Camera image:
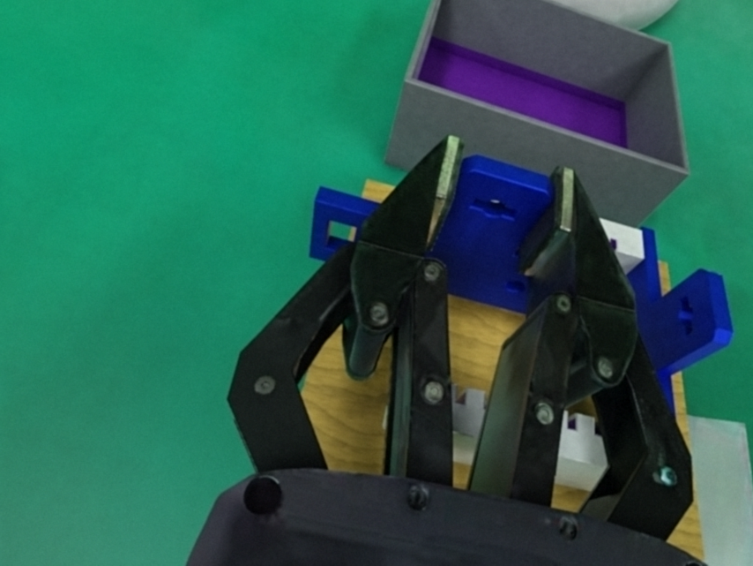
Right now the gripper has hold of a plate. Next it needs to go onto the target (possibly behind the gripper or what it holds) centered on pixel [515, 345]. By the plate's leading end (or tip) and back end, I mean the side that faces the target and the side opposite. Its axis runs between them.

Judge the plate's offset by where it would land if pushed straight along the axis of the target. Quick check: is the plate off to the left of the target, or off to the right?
It's off to the left.
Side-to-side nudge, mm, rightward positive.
33.9 mm
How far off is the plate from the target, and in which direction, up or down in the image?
10.6 mm up
